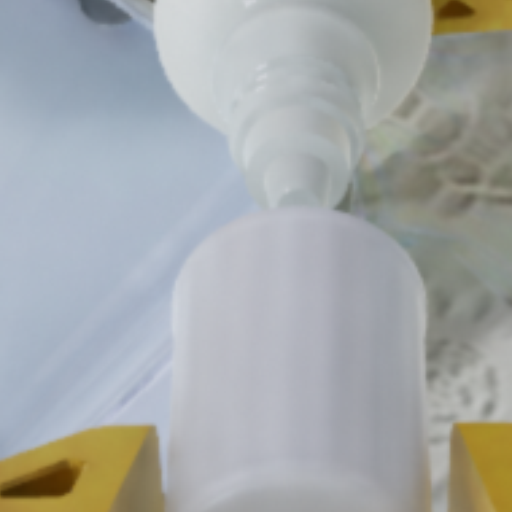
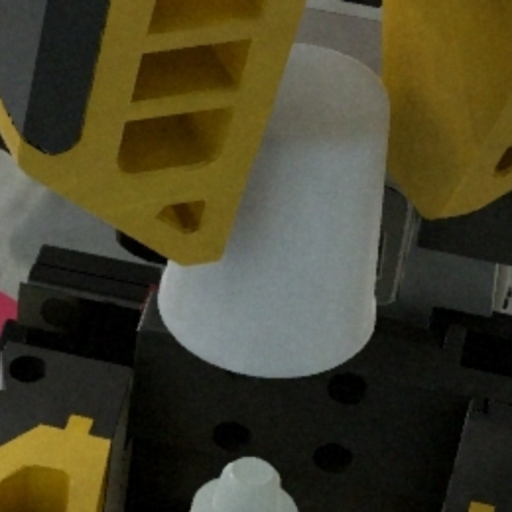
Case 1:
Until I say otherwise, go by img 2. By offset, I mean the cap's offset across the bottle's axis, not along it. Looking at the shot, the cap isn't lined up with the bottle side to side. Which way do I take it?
Right

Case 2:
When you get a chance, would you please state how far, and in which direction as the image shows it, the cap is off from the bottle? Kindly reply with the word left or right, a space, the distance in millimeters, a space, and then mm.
left 1.3 mm

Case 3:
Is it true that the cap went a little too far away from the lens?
Yes
